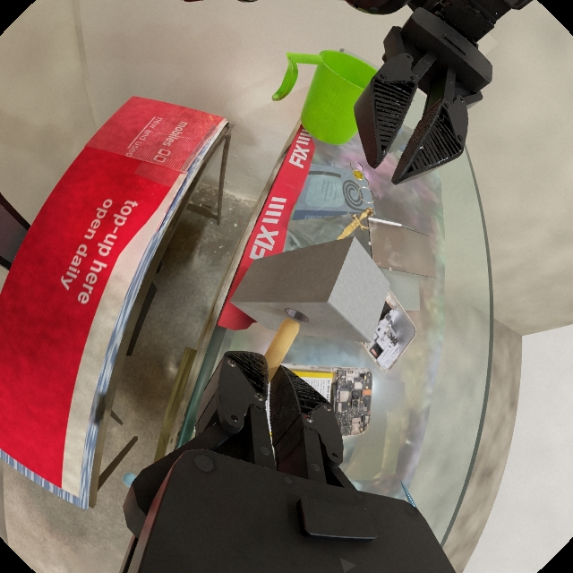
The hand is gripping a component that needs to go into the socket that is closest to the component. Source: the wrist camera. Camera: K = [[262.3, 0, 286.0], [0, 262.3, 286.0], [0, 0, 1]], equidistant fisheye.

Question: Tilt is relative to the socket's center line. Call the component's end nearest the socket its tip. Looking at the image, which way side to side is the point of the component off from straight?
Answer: Right
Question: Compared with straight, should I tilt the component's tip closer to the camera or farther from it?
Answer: Farther from the camera.
